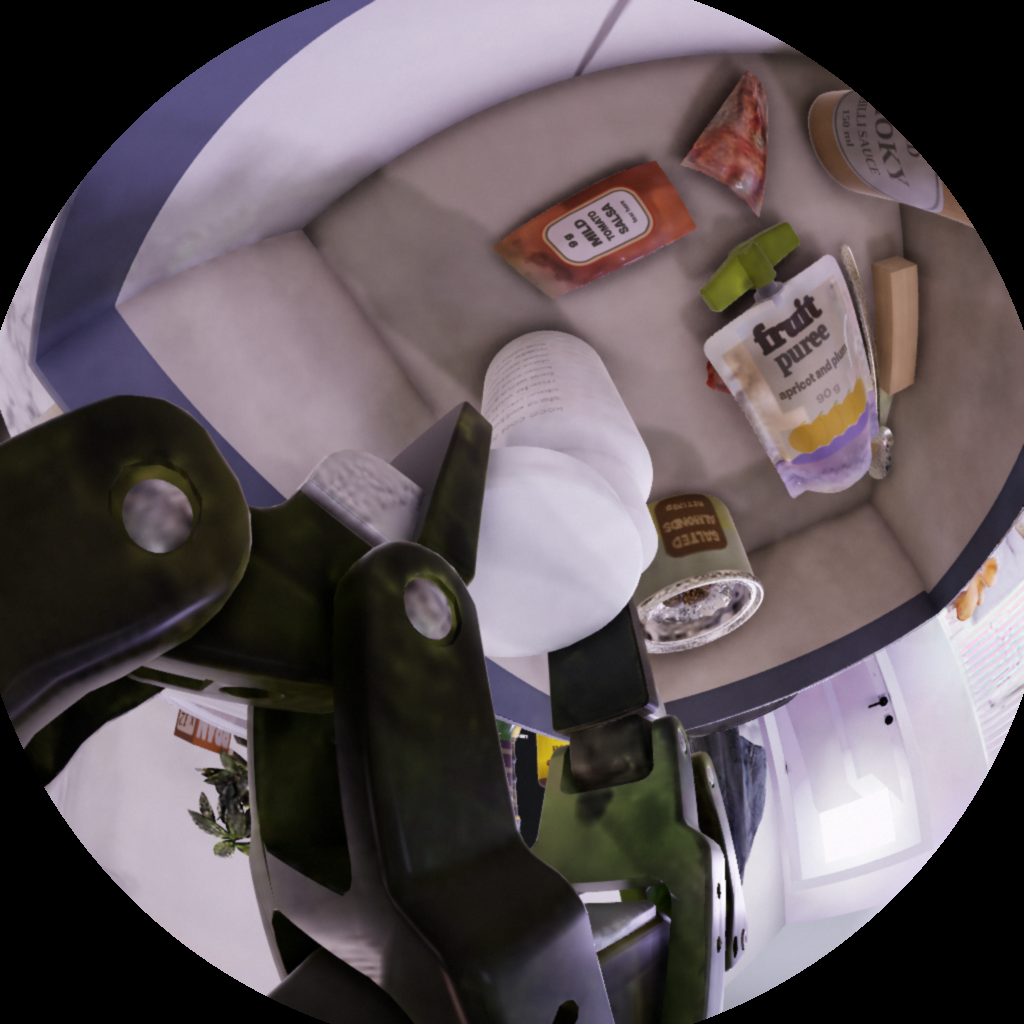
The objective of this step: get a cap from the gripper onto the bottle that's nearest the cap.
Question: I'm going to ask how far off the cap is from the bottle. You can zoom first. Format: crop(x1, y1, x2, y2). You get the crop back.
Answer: crop(190, 150, 800, 760)
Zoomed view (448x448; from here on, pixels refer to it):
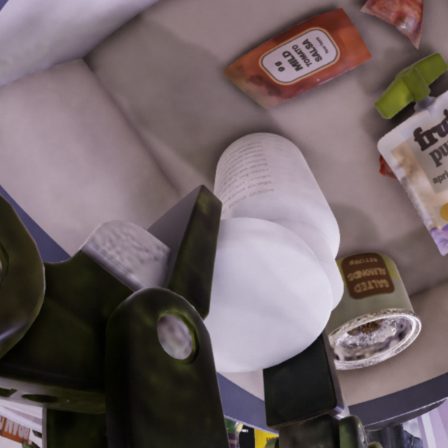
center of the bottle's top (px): x=284, y=300
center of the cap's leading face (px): x=238, y=293
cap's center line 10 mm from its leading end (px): x=242, y=319
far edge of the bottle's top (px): x=284, y=331
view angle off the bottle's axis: 54 degrees
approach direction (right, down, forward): [-0.01, -0.72, 0.70]
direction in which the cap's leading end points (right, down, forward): [-0.07, -0.58, 0.81]
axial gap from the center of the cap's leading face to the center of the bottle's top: 0.0067 m
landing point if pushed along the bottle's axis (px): x=238, y=275
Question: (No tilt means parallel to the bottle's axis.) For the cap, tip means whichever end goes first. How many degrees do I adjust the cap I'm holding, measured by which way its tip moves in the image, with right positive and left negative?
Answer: 5°
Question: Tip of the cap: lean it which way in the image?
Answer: Right
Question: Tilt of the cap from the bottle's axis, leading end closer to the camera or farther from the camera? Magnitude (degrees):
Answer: farther, 10 degrees
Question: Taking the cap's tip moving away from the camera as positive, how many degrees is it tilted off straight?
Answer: 10°
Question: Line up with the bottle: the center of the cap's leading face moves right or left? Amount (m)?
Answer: right, 0.0136 m
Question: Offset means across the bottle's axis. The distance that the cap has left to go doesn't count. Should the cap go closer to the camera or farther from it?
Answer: Farther
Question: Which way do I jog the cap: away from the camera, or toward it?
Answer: away
